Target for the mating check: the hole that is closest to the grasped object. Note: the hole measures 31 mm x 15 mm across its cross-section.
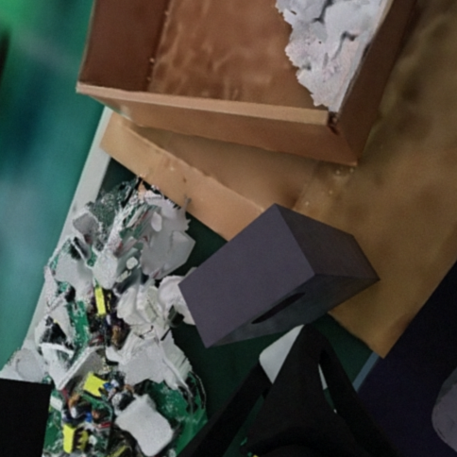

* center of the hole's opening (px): [277, 308]
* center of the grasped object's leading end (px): [281, 338]
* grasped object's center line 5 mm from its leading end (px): [286, 347]
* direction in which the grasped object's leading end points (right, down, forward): [-0.52, -0.81, 0.26]
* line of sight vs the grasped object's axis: 82.8 degrees
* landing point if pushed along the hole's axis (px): [268, 313]
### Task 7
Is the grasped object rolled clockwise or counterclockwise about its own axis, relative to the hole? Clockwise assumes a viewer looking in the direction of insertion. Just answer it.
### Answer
clockwise
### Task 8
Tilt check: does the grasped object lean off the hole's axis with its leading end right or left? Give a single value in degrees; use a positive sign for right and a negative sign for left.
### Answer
-4.8
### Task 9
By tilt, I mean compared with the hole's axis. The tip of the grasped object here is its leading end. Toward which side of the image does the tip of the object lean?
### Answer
Left
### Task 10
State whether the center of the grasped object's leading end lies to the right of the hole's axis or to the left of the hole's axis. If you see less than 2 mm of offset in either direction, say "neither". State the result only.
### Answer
left
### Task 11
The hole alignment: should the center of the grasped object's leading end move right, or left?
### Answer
right
